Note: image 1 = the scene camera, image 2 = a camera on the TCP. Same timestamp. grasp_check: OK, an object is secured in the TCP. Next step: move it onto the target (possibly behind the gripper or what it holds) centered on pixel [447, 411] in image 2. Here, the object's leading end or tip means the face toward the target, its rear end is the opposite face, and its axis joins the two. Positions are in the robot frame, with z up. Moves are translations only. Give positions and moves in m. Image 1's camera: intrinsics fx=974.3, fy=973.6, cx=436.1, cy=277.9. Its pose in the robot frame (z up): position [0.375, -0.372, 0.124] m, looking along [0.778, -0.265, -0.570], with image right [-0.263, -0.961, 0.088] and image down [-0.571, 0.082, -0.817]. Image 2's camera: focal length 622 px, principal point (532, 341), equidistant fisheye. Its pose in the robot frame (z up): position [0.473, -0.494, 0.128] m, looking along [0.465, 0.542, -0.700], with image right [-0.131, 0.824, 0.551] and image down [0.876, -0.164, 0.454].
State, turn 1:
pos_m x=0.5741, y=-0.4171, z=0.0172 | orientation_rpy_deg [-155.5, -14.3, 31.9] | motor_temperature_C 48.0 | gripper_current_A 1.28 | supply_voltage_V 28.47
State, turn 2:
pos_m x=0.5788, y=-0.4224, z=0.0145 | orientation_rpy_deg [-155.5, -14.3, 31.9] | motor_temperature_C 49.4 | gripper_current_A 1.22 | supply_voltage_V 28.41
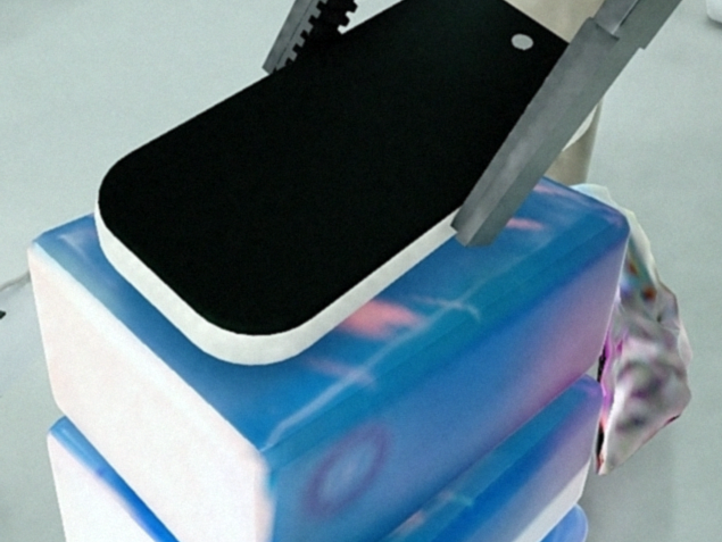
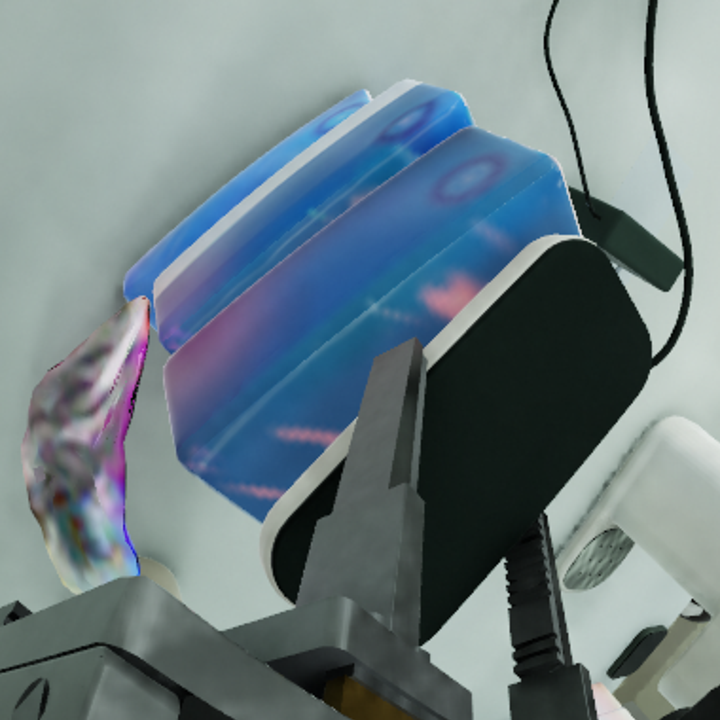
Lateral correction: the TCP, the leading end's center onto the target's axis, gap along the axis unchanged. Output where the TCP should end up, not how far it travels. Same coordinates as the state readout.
x=0.5842, y=-0.4169, z=0.0145
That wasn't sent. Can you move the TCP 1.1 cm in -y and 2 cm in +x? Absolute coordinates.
x=0.5988, y=-0.4334, z=0.0145
